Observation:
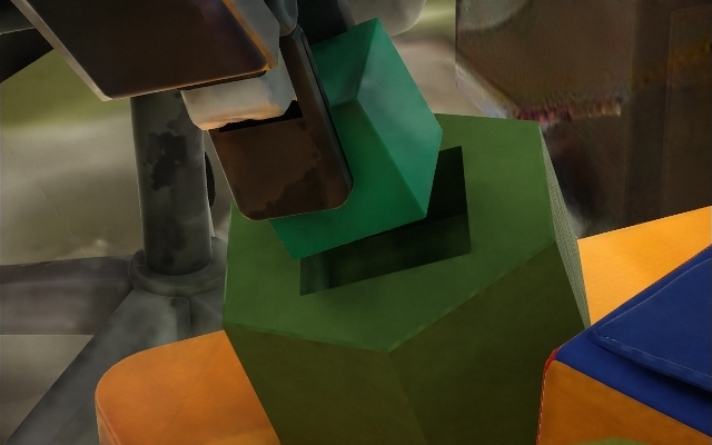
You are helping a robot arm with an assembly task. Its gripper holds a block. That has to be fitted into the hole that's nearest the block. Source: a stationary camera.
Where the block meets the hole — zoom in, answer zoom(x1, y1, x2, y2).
zoom(220, 85, 580, 445)
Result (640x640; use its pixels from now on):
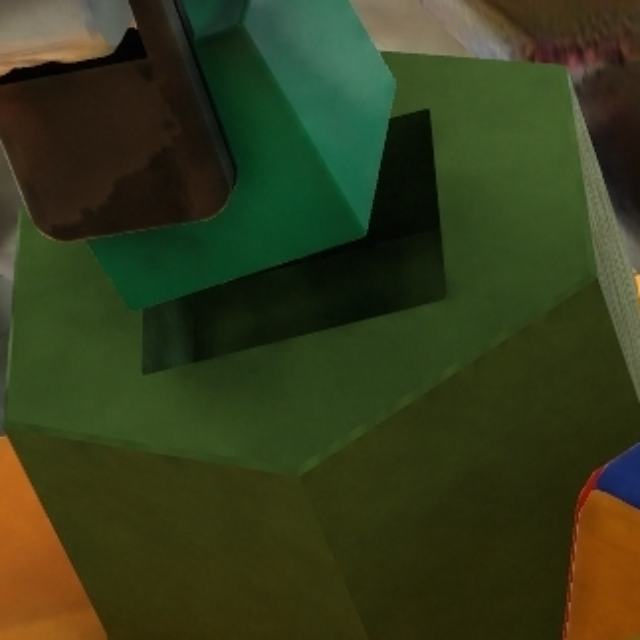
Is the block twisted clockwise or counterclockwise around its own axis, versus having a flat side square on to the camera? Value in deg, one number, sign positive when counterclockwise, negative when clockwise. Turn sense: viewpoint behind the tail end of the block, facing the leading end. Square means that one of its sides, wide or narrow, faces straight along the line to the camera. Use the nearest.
-25
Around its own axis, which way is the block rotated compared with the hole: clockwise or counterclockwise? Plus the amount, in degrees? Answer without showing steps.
clockwise, 8 deg
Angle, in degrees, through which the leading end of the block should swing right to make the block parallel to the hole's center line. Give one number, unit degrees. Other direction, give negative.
-8
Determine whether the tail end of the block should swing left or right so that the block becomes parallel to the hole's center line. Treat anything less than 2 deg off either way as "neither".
right
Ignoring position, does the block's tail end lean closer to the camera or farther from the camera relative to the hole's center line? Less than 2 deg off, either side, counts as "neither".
farther
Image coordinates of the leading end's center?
(266, 197)
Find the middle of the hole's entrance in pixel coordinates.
(289, 238)
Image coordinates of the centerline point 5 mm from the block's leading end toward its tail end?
(245, 163)
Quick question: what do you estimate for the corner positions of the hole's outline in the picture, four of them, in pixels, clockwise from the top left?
(145, 182), (429, 107), (447, 299), (141, 376)
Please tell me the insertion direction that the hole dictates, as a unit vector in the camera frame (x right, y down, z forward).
[0.31, 0.74, 0.60]
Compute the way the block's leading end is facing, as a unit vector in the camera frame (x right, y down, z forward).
[0.46, 0.74, 0.48]
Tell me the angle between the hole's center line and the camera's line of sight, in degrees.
53 deg
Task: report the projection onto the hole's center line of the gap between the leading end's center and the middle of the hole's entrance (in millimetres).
6.4 mm
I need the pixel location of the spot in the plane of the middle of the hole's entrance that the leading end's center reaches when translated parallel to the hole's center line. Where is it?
(283, 239)
